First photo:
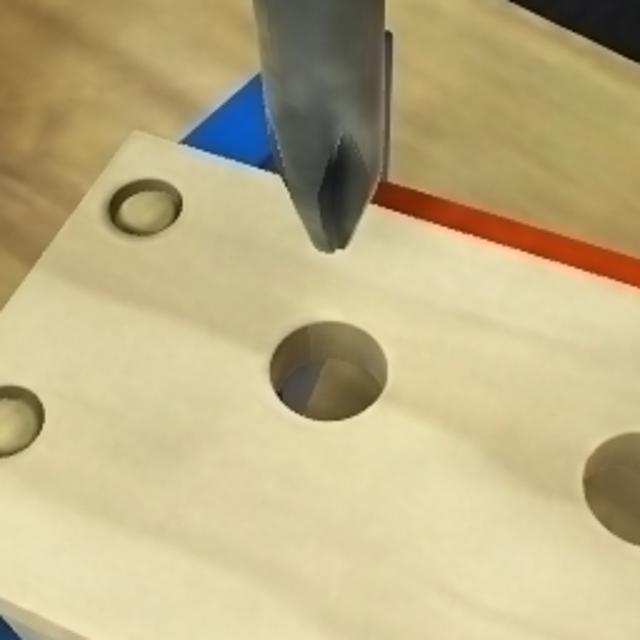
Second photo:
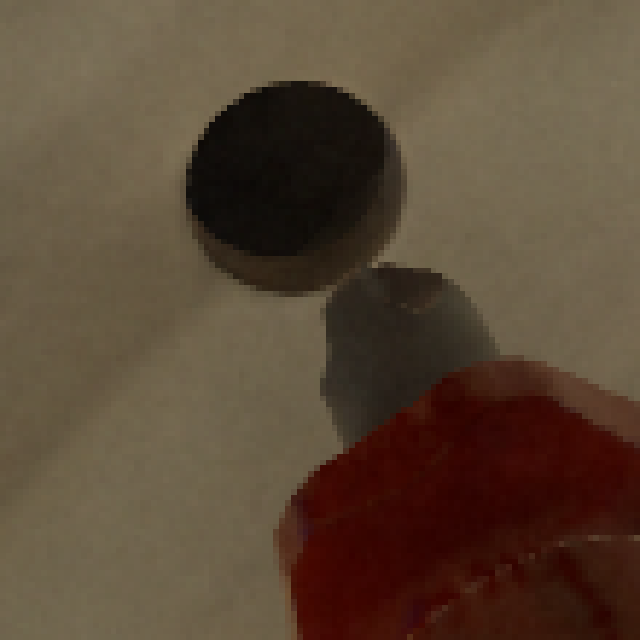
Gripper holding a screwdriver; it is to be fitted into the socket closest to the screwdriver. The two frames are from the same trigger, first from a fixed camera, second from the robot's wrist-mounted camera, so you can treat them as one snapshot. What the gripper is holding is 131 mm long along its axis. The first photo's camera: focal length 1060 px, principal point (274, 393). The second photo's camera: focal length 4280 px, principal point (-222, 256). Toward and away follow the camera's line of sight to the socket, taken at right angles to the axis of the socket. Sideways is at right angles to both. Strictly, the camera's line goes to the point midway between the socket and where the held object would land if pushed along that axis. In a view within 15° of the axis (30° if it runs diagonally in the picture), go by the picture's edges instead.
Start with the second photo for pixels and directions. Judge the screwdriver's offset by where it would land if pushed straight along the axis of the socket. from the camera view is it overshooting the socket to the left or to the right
to the right

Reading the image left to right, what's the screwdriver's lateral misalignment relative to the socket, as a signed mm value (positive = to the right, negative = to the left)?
+1.6 mm
